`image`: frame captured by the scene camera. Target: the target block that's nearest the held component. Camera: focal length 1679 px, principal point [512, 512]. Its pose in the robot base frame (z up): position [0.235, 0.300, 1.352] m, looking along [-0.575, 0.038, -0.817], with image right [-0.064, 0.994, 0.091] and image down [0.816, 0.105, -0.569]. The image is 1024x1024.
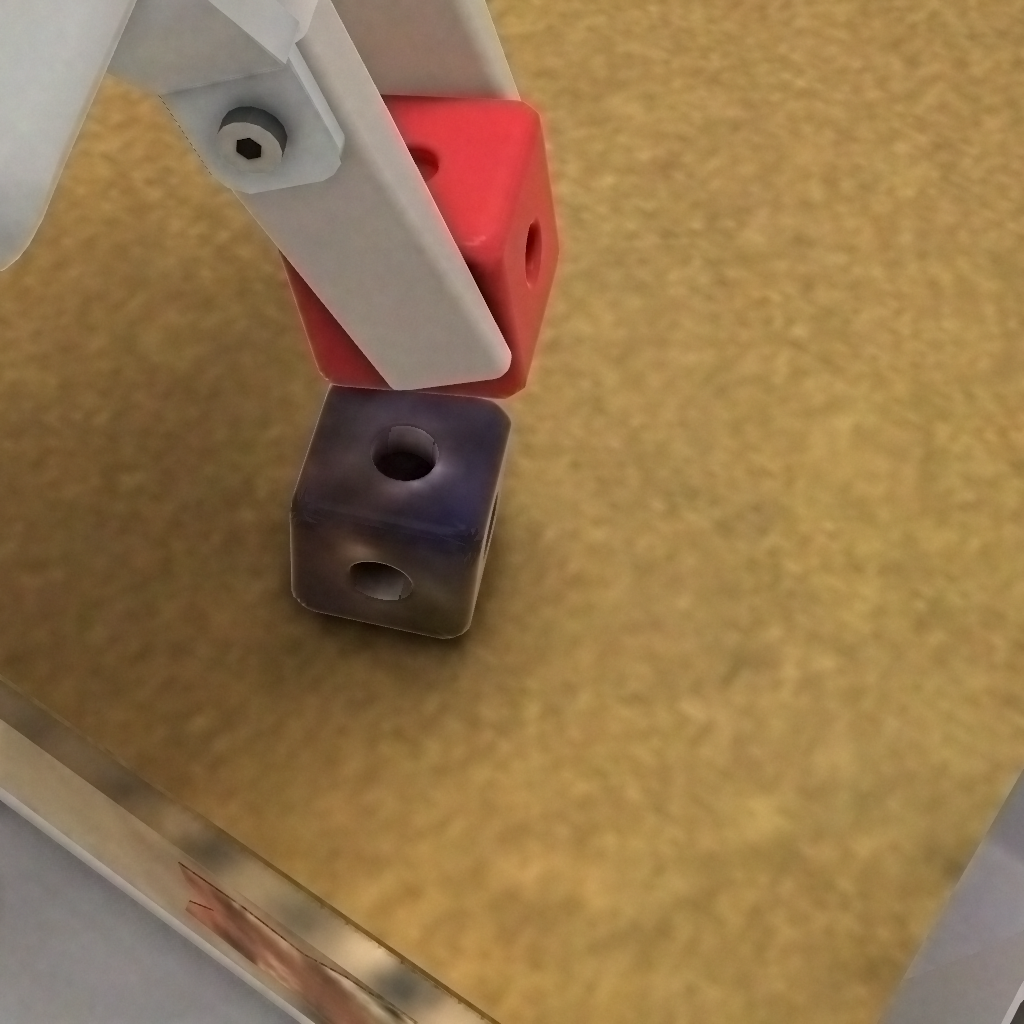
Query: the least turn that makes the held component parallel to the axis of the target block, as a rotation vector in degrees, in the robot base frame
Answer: [-13, 1, 0]
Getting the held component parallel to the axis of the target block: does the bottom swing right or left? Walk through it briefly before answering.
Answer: Bottom at [444, 320]
10 mm back along its center line: [434, 277]
If it were straight, that would be at [448, 278]
The difference has a component of 13.9 px left
At about 6.44 px/mm, that's 13.9 / 6.44 = 2.2 mm
Its rear end leans asin(2.2 / 10) = 13° that way, so its bottom points right
So: left
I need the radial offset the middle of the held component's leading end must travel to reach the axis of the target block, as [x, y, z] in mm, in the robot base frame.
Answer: [0.1, -5.0, 0.0]
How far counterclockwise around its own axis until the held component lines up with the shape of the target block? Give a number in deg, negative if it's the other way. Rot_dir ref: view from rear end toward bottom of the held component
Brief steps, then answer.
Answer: Across its bottom, its midline runs from [348, 313] to [543, 327]
Matched to the target block, that would run from [347, 315] to [543, 326]
So it's rolled about 1° clockwise
So: 1
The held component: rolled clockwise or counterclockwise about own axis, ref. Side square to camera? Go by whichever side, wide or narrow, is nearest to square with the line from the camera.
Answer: clockwise
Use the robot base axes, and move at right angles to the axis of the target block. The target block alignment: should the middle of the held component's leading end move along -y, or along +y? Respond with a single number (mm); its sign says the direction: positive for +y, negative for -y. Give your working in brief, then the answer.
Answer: Move right ≈ -5.0 mm, along [-0.03, 1.00, 0.00]
Move to the far side ≈ 0.1 mm, along [-1.00, -0.03, 0.00]
y: -5.0 × 1.0 + 0.1 × -0.03 = -5.0 mm
So: -5.0
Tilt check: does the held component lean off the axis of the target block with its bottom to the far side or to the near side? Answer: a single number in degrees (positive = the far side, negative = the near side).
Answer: -1
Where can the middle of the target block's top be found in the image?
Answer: [404, 451]
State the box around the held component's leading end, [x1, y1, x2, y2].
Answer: [321, 242, 562, 407]
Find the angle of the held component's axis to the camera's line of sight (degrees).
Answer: 44°
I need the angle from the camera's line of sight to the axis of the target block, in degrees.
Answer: 37°
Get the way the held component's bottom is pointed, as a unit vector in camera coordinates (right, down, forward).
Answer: [0.13, 0.59, 0.80]
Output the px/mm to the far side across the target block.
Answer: 4.5
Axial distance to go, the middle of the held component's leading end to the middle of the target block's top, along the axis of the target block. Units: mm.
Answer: 35.8 mm
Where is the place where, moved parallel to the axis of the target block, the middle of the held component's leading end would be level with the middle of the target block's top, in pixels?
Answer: [432, 454]
